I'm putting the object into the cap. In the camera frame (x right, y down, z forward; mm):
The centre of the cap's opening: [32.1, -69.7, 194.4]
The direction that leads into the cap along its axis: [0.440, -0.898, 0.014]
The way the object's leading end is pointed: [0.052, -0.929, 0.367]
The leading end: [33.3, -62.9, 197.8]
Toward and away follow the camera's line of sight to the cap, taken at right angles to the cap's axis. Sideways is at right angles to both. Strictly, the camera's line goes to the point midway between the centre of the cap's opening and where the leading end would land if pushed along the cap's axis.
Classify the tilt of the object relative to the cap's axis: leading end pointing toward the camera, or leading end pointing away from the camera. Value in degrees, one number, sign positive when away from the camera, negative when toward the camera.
22
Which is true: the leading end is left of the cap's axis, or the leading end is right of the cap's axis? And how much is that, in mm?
Right, 4 mm
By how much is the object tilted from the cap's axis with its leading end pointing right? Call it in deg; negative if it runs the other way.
-21
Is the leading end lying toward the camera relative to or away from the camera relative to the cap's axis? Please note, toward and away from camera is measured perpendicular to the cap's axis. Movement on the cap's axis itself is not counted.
Away
